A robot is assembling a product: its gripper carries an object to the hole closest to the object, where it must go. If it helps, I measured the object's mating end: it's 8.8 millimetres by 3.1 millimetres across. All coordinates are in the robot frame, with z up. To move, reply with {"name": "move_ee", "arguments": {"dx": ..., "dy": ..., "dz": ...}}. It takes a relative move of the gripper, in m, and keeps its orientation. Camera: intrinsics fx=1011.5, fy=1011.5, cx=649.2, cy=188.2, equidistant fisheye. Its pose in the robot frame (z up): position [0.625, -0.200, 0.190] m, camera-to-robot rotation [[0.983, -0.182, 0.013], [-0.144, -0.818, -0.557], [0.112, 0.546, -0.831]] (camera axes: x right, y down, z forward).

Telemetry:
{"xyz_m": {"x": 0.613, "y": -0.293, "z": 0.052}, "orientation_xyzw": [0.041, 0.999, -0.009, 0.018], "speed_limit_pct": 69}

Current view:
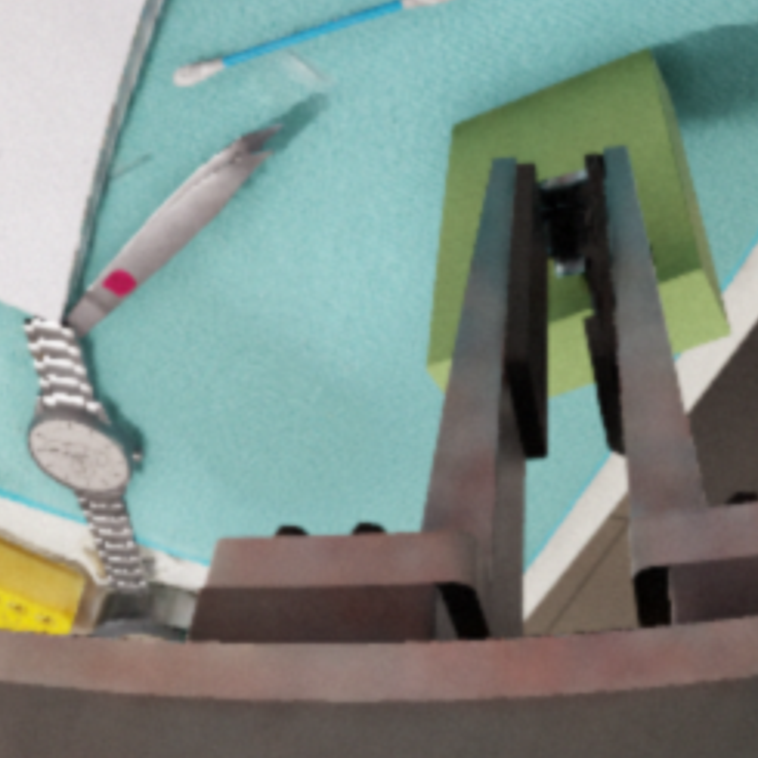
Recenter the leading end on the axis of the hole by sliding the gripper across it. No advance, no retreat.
{"name": "move_ee", "arguments": {"dx": 0.005, "dy": 0.001, "dz": -0.003}}
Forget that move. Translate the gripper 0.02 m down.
{"name": "move_ee", "arguments": {"dx": 0.000, "dy": 0.000, "dz": -0.020}}
